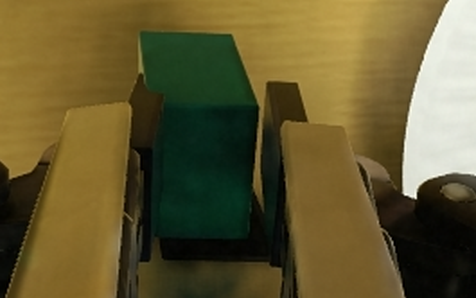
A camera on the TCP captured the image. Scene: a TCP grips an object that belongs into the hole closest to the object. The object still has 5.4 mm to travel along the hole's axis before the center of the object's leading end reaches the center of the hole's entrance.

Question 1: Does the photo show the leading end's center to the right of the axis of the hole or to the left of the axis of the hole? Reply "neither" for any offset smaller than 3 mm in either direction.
left

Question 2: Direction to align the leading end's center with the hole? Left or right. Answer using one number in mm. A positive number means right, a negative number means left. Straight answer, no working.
4.8

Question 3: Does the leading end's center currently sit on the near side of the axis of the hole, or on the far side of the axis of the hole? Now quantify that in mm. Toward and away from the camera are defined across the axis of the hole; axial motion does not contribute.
0.6 mm to the far side

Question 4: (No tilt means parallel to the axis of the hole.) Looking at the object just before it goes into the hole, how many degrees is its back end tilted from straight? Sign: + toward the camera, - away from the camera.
+9.7°

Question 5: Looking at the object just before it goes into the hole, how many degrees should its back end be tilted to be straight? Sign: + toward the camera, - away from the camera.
-9.7°

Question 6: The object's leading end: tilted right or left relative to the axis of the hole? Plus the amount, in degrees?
0.8° right
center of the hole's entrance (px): [210, 214]
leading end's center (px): [189, 192]
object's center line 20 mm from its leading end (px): [189, 122]
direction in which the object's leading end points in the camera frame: [-0.04, 0.87, 0.49]
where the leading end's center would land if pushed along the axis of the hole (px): [189, 212]
